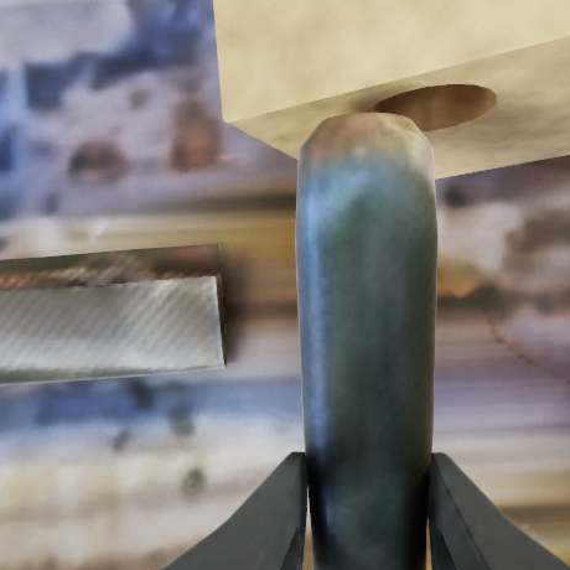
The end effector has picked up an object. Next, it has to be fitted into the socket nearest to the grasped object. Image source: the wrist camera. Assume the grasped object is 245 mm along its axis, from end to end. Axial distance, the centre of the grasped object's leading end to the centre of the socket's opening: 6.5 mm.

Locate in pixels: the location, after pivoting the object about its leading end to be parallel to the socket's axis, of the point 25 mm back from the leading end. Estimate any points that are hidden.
(376, 251)
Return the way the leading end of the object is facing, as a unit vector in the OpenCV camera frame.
[-0.01, -1.00, -0.06]
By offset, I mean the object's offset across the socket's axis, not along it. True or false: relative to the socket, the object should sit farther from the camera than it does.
True
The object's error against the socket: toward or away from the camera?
Toward
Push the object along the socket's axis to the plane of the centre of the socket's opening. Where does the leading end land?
(362, 92)
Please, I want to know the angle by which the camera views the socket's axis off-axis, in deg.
69°
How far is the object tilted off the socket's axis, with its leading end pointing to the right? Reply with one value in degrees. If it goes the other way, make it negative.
5
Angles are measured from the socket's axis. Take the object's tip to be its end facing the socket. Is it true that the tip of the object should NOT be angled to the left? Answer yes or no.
no
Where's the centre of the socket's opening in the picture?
(429, 111)
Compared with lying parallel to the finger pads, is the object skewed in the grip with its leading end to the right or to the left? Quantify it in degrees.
left, 1°
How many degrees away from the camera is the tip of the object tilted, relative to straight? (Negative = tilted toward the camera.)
-5°
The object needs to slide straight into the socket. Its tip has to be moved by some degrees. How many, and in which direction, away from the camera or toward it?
5 degrees, away from the camera.
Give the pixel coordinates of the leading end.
(365, 125)
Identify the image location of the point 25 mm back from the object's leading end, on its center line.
(366, 252)
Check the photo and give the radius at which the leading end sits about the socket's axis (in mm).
19.4 mm
